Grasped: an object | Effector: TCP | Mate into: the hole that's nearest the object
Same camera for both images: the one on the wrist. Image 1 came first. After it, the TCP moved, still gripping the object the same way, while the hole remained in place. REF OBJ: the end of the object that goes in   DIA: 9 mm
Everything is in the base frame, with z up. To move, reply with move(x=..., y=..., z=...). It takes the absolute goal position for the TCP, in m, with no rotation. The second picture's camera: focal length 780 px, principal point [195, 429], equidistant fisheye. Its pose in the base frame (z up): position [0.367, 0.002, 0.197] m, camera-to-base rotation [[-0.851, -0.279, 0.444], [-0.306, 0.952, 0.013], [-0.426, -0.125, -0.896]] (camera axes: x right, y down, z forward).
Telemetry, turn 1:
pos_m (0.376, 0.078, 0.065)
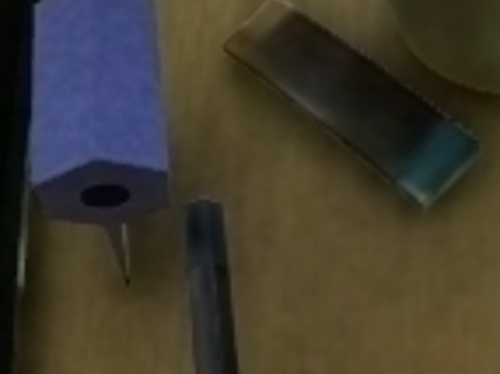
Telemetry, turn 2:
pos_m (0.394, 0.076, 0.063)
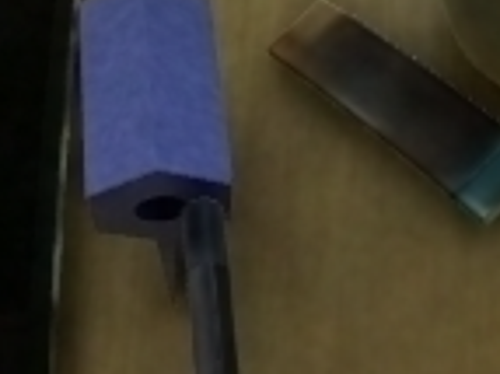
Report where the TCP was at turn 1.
(0.376, 0.078, 0.065)
